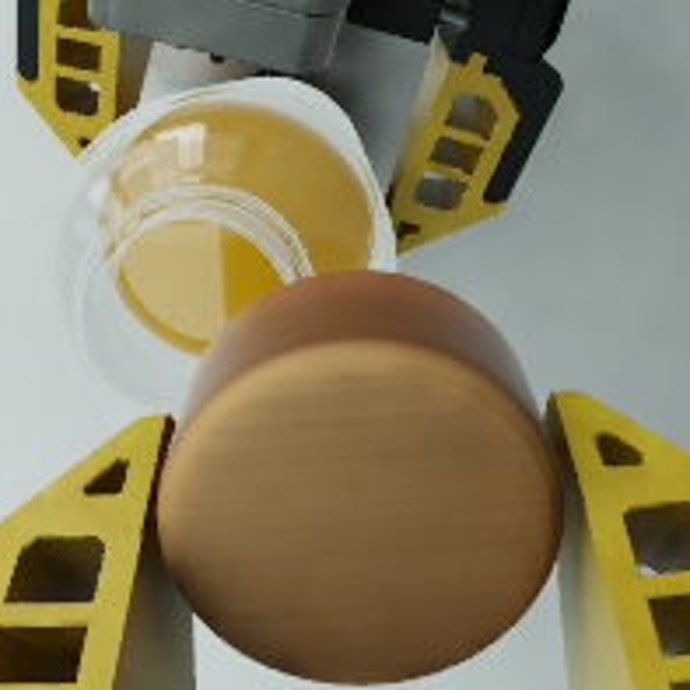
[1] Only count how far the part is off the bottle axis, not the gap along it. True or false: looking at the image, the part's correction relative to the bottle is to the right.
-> False
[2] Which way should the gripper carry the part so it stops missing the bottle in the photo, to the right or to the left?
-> It should carry it to the left.
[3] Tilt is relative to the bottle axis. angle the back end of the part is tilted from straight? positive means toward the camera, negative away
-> -8°
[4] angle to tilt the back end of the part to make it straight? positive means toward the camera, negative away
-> +8°
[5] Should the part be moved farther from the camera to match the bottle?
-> No
